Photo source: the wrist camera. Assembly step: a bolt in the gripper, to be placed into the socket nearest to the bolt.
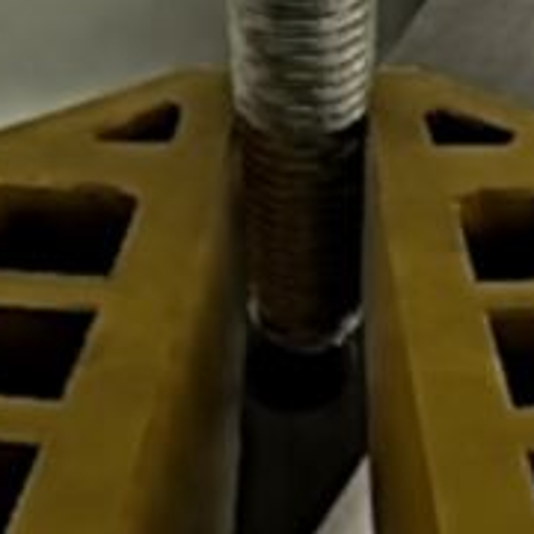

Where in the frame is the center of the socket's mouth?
(293, 356)

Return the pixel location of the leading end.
(307, 311)

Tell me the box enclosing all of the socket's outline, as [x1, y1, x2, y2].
[231, 303, 355, 411]

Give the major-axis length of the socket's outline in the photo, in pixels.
124

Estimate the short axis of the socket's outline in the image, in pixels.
108

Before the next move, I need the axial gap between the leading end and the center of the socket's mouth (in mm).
4.6

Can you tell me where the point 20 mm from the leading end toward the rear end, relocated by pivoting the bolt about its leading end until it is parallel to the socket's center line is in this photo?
(285, 185)

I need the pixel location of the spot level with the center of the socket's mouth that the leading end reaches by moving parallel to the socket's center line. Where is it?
(311, 334)

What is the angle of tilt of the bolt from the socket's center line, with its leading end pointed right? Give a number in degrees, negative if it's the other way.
-5

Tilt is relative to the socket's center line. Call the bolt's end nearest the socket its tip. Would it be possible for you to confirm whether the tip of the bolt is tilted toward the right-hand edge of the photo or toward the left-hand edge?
It is tilted toward the left-hand edge.

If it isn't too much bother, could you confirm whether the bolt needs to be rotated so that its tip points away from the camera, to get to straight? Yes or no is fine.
Yes

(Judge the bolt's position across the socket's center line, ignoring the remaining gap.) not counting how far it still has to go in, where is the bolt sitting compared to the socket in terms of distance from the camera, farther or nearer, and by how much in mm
farther, 1.8 mm

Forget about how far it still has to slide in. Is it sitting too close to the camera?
No
